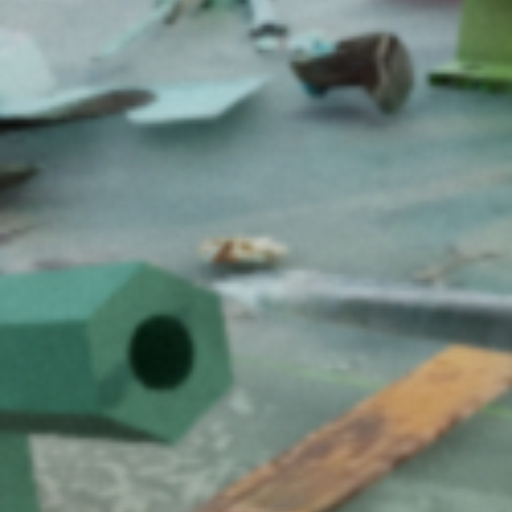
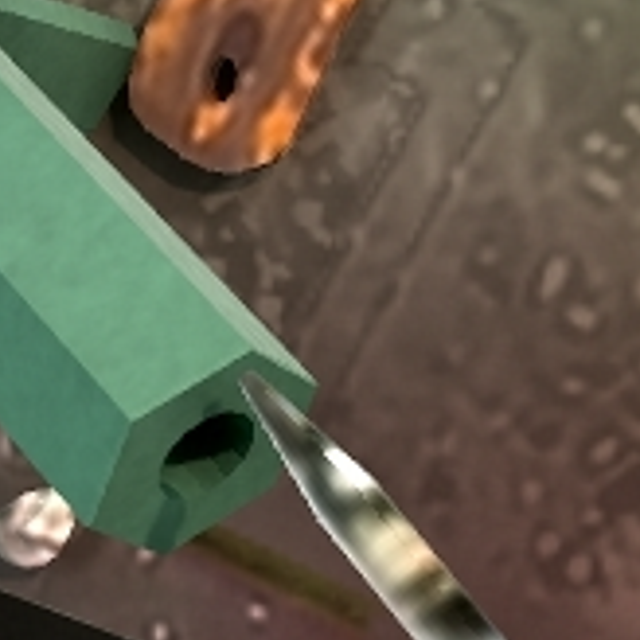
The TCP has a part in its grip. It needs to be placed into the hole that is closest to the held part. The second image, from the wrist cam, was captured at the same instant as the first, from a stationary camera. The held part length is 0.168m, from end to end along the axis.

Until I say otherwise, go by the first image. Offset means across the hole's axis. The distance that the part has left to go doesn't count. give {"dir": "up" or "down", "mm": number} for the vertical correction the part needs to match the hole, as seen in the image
{"dir": "down", "mm": 8}
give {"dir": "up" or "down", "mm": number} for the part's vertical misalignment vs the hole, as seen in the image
{"dir": "up", "mm": 8}
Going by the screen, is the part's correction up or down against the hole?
The correction is down on the screen.
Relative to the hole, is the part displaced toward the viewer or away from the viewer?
Away from the viewer
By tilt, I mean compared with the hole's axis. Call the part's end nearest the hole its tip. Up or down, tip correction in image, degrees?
Down 6°
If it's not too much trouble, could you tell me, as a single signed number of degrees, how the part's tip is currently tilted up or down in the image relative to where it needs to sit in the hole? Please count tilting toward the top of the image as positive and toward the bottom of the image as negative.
+6°
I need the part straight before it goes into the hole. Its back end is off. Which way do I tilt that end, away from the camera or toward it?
Away from the camera.
